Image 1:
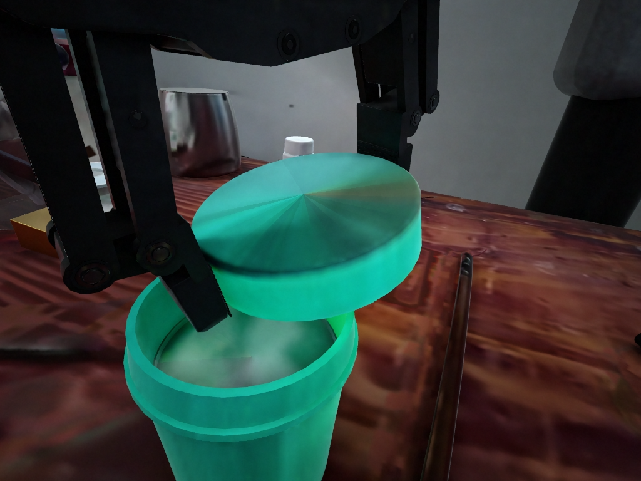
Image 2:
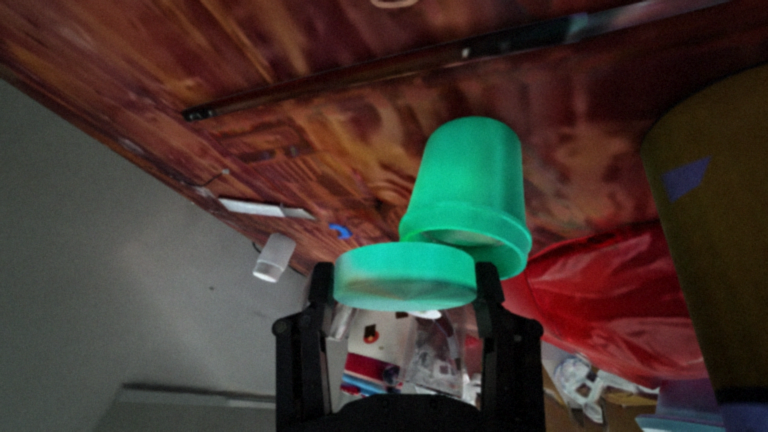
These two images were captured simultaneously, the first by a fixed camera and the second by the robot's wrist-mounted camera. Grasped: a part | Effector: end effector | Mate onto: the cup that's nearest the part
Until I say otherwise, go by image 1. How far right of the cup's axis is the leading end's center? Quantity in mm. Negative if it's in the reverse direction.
19
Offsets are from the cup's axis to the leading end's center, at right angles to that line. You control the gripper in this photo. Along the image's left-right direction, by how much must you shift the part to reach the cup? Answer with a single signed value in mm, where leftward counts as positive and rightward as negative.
+19 mm
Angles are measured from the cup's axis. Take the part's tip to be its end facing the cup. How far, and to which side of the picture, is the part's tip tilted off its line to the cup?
13° to the right
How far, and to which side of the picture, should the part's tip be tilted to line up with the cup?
13° to the left
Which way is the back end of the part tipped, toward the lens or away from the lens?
Toward the lens
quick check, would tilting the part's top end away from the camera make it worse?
no
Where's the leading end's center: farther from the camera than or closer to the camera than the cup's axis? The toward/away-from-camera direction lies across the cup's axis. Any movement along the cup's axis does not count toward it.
Farther
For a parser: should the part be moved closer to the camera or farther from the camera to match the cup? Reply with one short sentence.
It should be moved closer to the camera.
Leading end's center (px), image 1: (312, 237)
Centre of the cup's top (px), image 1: (248, 299)
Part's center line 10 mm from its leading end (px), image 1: (306, 210)
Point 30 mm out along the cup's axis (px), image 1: (242, 197)
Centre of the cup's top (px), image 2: (458, 258)
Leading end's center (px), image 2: (403, 268)
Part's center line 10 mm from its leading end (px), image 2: (403, 288)
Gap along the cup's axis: 11 mm
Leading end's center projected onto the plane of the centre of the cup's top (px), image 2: (407, 248)
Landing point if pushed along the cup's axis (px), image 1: (310, 265)
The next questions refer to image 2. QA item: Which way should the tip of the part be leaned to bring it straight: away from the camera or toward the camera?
The tip should be leaned 4° away from the camera.
